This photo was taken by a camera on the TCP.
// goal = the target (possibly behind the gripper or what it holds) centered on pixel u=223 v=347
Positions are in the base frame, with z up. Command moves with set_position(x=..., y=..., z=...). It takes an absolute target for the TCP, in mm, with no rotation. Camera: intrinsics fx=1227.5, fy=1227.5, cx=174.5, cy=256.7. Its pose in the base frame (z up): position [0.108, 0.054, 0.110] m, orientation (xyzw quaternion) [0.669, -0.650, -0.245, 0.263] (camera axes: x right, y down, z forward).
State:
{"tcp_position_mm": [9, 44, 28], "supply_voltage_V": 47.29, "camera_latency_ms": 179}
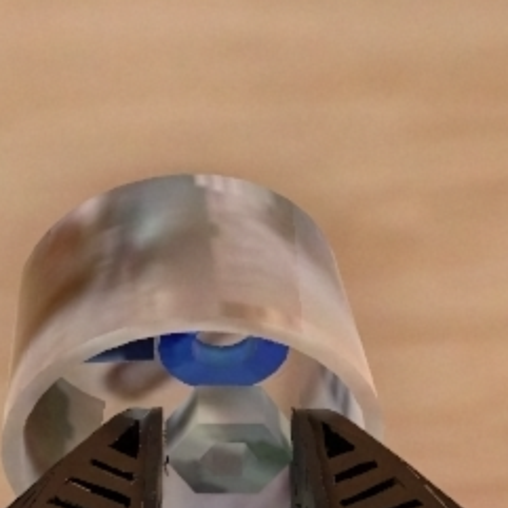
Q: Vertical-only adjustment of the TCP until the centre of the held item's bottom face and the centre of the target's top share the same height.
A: set_position(x=9, y=44, z=9)

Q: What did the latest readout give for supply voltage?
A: 47.29 V
